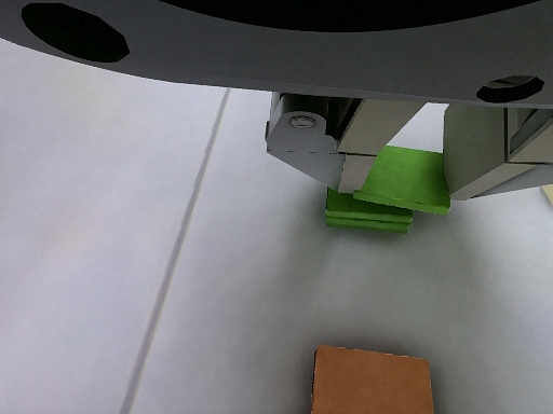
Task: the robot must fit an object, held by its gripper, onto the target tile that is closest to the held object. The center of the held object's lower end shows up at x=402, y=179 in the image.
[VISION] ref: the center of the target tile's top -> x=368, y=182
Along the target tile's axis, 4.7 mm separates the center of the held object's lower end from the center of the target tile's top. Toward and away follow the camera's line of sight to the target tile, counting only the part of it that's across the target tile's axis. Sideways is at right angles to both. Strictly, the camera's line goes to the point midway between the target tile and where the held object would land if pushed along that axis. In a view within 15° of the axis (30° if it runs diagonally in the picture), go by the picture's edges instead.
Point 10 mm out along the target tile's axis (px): x=373, y=159
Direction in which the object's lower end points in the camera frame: [0.04, 0.72, 0.69]
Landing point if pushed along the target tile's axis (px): x=399, y=189
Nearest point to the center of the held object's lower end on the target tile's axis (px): x=370, y=172
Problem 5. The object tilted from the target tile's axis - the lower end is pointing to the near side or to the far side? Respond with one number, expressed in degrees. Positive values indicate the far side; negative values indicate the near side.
-6
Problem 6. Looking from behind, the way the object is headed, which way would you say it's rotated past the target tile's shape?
Clockwise.
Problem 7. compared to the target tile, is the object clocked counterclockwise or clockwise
clockwise
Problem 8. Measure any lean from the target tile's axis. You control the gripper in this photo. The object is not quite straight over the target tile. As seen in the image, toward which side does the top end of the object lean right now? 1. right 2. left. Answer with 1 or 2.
2
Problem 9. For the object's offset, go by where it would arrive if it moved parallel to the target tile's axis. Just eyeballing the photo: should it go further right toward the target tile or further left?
It should go further left.
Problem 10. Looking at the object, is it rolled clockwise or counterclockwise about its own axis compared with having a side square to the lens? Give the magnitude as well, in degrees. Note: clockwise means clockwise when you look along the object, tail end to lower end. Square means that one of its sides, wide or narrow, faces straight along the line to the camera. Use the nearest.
Counterclockwise, 4°
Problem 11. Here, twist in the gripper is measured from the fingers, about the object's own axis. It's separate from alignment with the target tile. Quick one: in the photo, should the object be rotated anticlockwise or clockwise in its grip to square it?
It should be rotated anticlockwise in its grip.
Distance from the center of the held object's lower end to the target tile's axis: 9.5 mm
